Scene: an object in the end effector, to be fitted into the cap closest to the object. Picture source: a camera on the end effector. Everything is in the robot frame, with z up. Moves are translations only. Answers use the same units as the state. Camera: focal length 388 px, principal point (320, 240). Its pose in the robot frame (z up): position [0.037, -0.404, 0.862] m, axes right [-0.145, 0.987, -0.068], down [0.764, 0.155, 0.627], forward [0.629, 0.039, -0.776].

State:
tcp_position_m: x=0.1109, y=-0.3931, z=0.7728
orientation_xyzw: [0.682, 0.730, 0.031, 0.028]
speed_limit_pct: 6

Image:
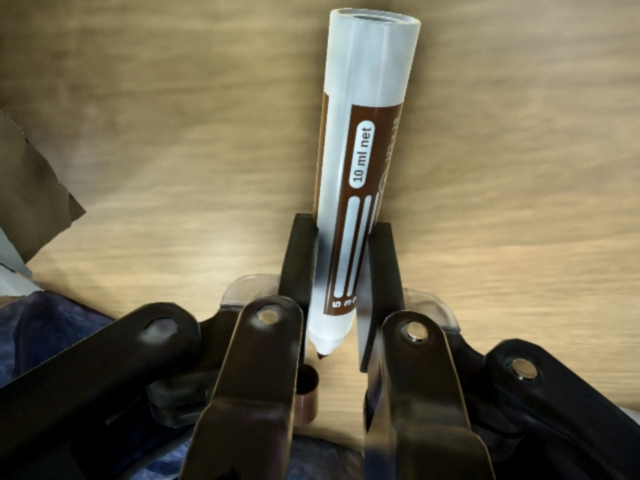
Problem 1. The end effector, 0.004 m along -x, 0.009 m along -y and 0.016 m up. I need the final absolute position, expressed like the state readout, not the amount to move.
x=0.1069, y=-0.4021, z=0.7888

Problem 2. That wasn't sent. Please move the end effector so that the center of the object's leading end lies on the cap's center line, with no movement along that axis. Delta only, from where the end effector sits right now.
x=0.0005, y=-0.0075, z=-0.0050
